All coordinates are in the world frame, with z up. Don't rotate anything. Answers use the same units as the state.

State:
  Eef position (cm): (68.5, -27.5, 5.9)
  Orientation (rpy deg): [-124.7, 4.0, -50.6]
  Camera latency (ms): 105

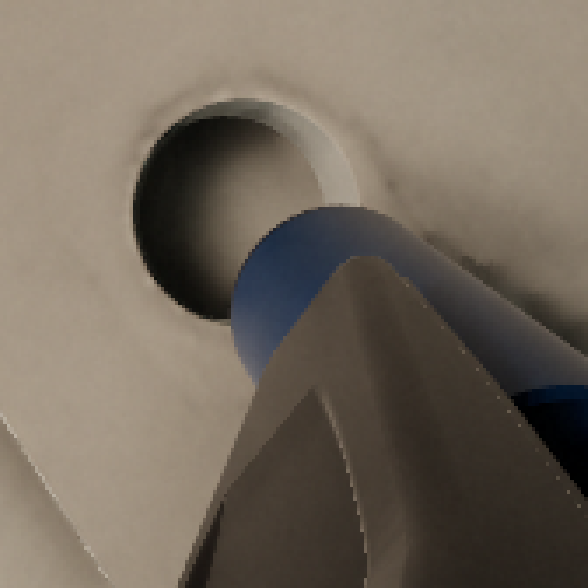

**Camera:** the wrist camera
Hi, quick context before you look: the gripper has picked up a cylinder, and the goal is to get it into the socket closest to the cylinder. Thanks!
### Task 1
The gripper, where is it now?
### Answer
(68.5, -27.5, 5.9)
